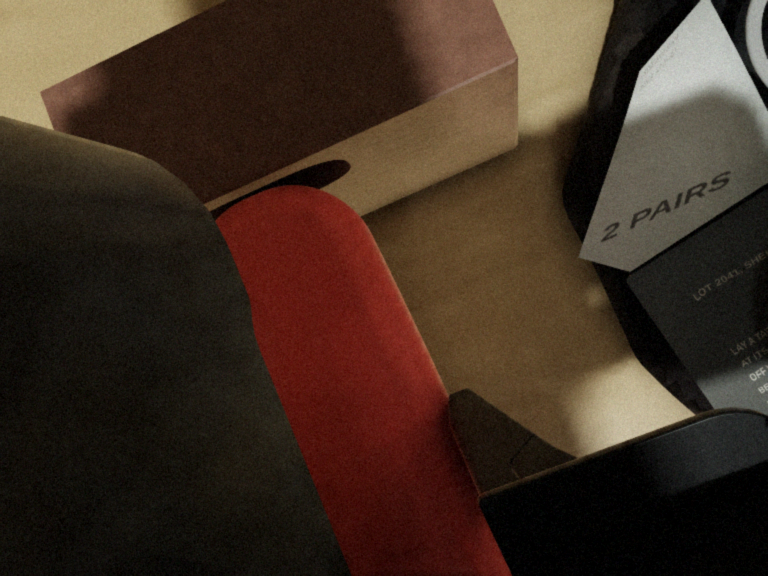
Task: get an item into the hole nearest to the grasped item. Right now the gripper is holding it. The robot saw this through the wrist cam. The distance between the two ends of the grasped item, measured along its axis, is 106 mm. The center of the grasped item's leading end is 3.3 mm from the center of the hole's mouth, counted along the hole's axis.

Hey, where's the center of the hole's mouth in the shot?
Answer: (270, 198)
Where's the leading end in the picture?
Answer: (261, 197)
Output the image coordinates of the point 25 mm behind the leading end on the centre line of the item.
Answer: (305, 317)
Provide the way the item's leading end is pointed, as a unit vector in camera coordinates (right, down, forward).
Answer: [-0.36, -0.92, 0.15]
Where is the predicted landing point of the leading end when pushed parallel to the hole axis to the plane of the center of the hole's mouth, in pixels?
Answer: (255, 182)
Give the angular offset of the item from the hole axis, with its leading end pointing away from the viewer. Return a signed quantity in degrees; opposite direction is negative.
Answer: 3
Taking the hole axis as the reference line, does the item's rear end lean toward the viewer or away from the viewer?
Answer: Toward
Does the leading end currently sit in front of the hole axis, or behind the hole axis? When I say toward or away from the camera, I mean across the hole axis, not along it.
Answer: In front
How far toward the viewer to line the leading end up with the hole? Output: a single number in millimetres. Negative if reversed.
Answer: -16
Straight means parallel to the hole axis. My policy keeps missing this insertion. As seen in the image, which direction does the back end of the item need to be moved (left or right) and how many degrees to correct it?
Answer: Right, 2 degrees
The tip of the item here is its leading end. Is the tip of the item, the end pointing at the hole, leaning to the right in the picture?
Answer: Yes
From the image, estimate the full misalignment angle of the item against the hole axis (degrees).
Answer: 3 deg
